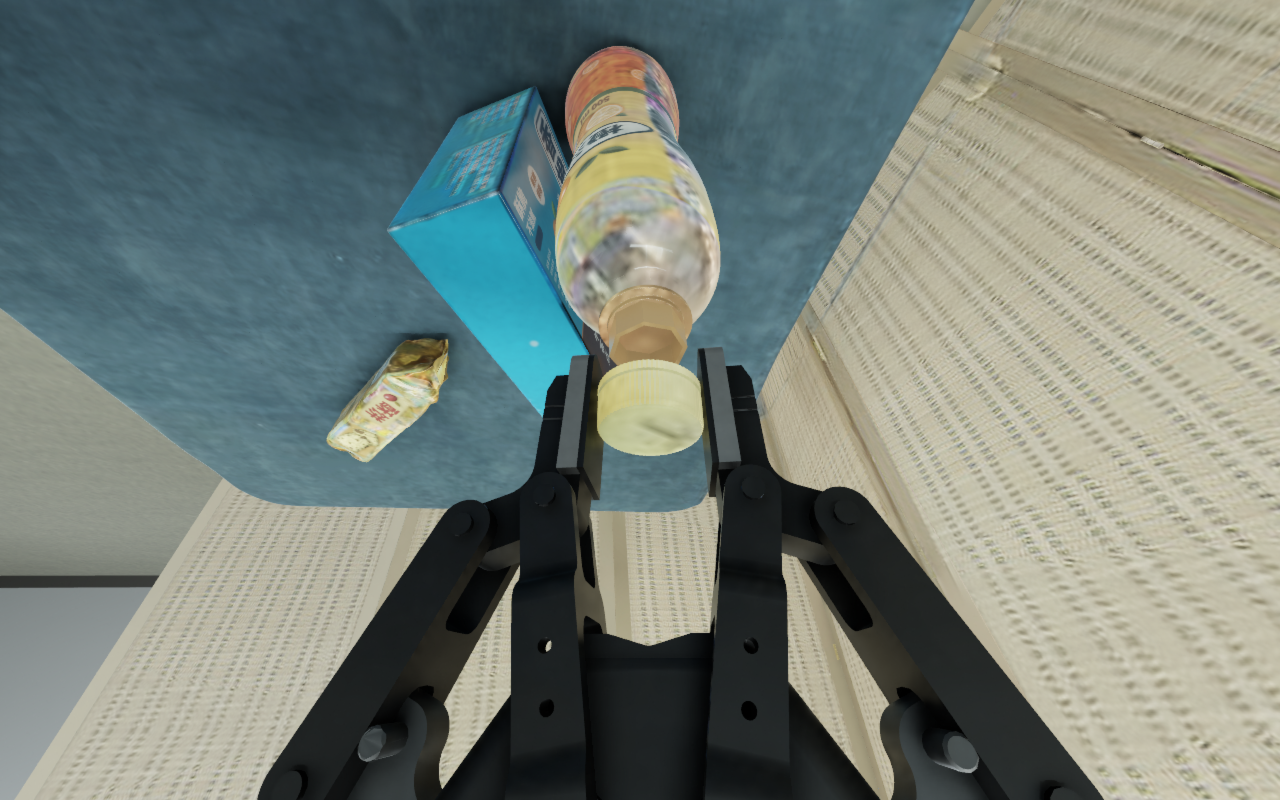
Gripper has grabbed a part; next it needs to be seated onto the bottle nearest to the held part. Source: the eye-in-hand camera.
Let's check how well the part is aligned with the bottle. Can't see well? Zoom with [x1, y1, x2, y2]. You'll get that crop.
[520, 250, 730, 460]
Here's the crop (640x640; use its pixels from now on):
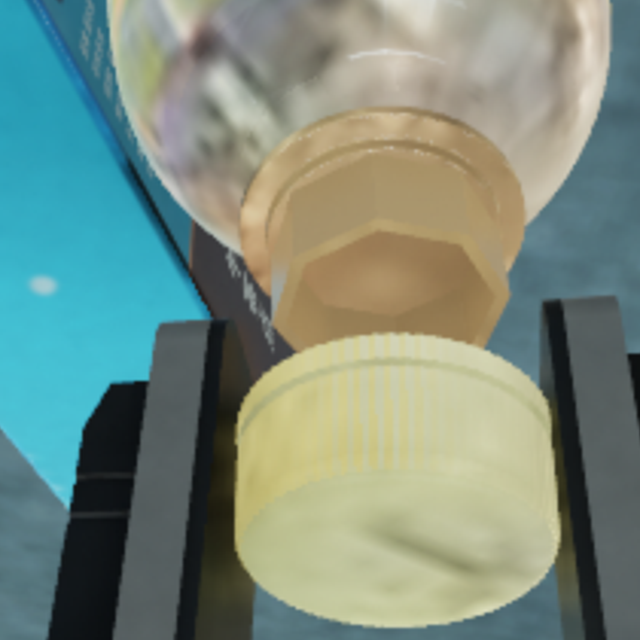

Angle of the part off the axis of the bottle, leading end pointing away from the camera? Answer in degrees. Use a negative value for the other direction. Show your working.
Leading end at (394, 432)
10 mm back along its center line: (394, 520)
If it were straight, that would be at (401, 515)
The difference has a component of 4.8 px away from the camera
At about 6.36 px/mm, that's 4.8 / 6.36 = 0.8 mm
Its rear end leans asin(0.8 / 10) = 5° that way, so its leading end points toward the camera
So: -5

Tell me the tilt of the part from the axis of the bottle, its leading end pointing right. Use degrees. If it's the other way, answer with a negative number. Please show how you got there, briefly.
Leading end at (394, 432)
10 mm back along its center line: (394, 520)
If it were straight, that would be at (401, 515)
The difference has a component of 7.0 px left
At about 10.82 px/mm, that's 7.0 / 10.82 = 0.6 mm
Its rear end leans asin(0.6 / 10) = 3° that way, so its leading end points right
So: 3
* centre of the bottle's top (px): (390, 309)
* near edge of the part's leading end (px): (385, 331)
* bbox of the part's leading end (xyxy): [238, 331, 552, 514]
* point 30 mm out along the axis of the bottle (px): (410, 544)
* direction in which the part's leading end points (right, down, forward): [0.01, -0.83, 0.56]
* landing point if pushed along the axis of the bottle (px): (385, 313)
